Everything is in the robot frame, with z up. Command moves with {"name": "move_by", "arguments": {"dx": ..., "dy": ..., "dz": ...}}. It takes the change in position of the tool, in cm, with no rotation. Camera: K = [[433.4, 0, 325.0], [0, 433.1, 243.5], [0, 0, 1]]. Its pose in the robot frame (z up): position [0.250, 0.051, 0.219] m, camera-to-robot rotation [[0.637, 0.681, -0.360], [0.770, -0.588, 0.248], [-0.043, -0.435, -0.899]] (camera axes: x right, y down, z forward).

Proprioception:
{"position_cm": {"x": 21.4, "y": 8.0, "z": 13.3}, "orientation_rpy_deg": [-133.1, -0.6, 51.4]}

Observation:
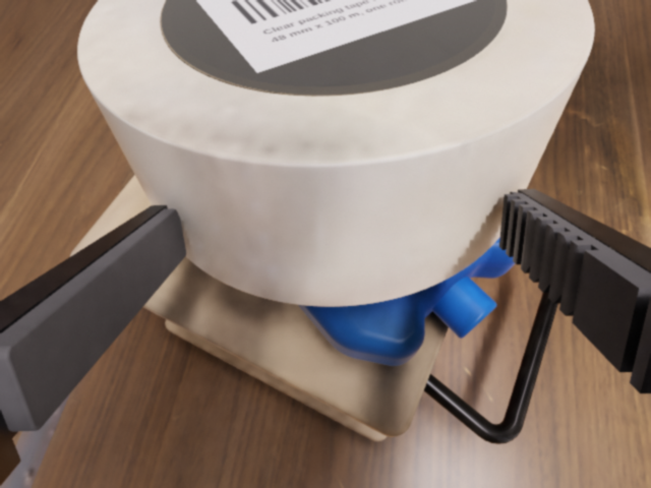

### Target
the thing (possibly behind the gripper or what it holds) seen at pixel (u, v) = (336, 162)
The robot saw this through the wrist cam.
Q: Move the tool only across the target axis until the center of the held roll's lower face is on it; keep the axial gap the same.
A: {"name": "move_by", "arguments": {"dx": -0.5, "dy": 0.4, "dz": 0.0}}
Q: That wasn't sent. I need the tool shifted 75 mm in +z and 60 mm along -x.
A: {"name": "move_by", "arguments": {"dx": -6.0, "dy": 0.0, "dz": 7.5}}
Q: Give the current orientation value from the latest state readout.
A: [-133.1, -0.6, 51.4]
